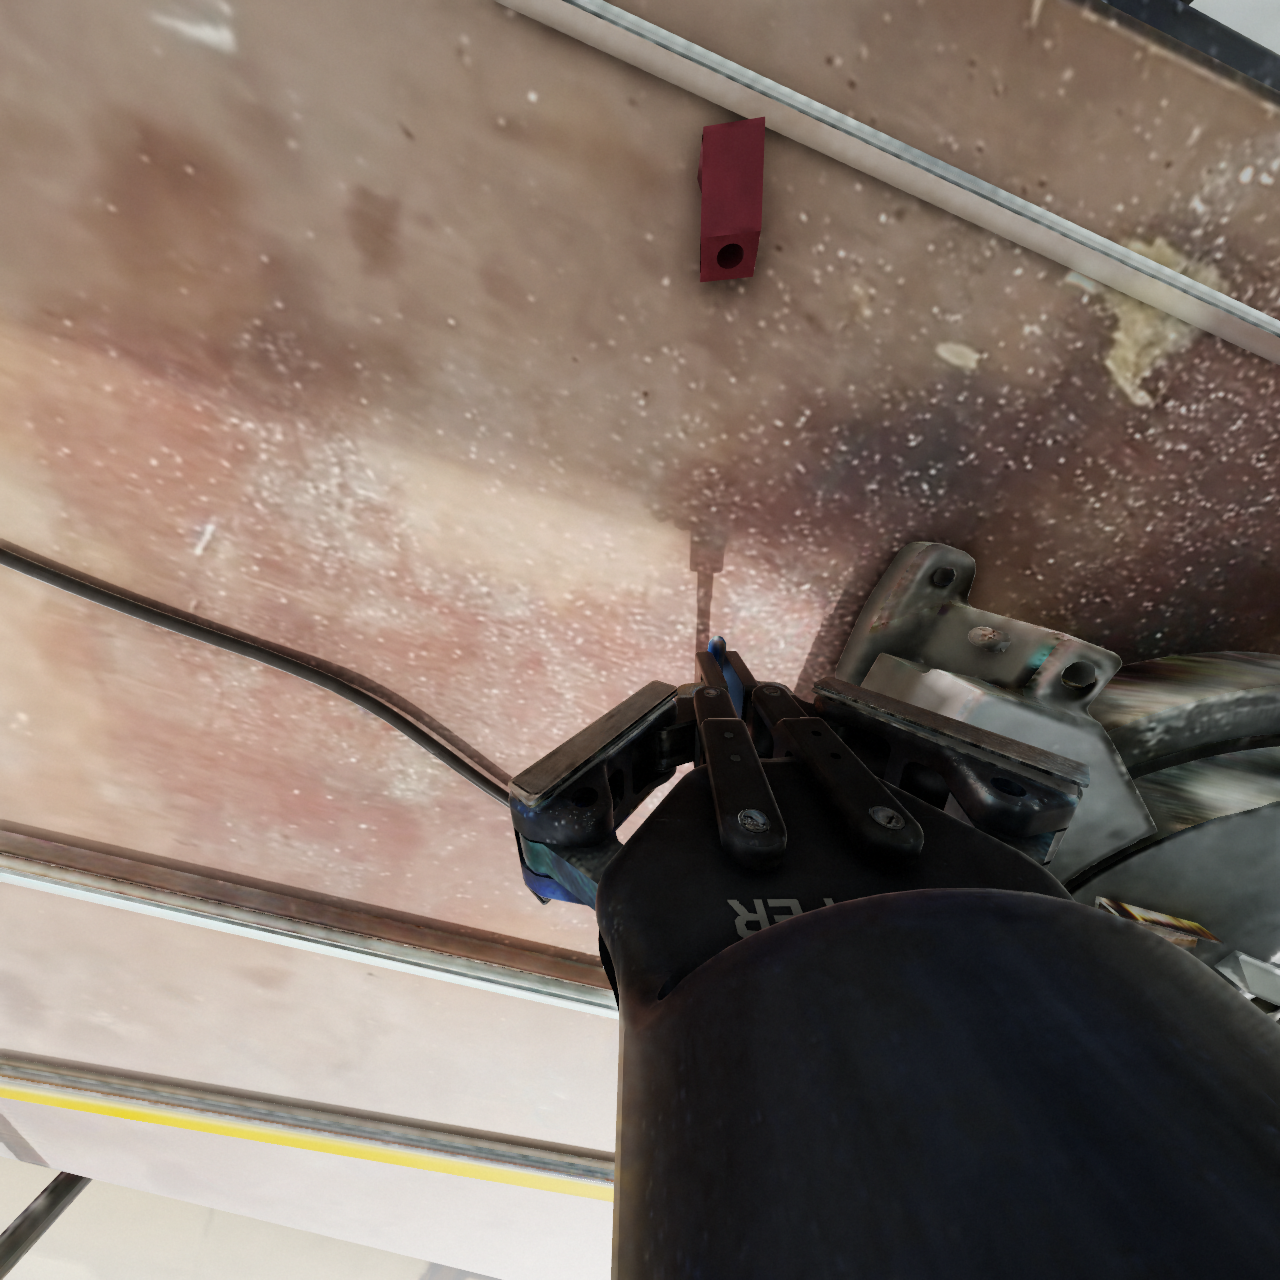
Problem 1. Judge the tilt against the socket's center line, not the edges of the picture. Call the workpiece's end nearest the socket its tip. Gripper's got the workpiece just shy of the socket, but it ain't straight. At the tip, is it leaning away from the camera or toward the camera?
Toward
